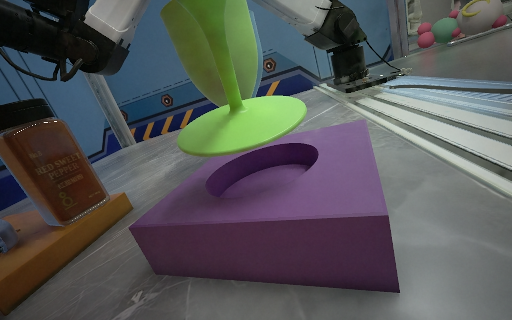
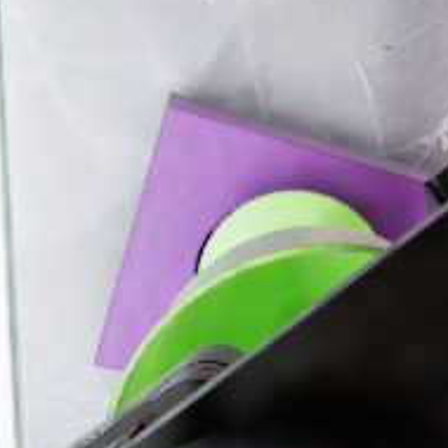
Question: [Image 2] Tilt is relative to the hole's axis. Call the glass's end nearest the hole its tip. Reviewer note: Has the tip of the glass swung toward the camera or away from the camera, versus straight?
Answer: The tip has swung 11° away from the camera.
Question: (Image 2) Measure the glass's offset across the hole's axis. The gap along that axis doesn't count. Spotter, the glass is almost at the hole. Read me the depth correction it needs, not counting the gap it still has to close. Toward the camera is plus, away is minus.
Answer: -8.9 mm
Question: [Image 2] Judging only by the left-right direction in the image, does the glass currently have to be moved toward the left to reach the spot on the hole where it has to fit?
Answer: Yes
